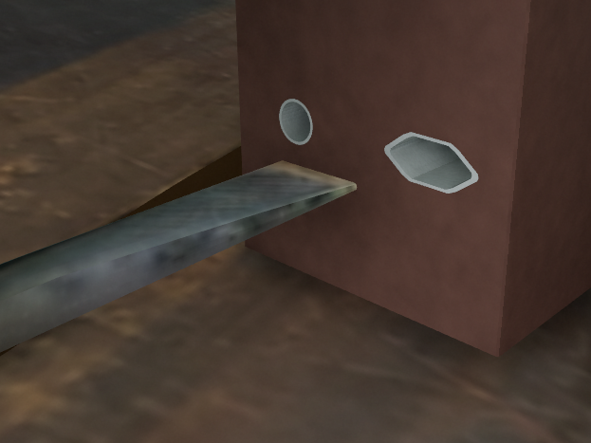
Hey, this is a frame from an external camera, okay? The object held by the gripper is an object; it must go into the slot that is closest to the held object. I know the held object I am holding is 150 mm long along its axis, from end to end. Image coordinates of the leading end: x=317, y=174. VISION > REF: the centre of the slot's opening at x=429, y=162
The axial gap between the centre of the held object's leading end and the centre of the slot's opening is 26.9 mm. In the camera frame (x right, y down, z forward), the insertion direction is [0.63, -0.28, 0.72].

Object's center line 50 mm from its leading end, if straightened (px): x=21, y=286
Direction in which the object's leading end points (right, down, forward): [0.62, -0.31, 0.72]
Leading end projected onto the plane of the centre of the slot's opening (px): x=421, y=135
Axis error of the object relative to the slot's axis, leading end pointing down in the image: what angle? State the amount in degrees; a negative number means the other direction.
-1
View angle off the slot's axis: 41°
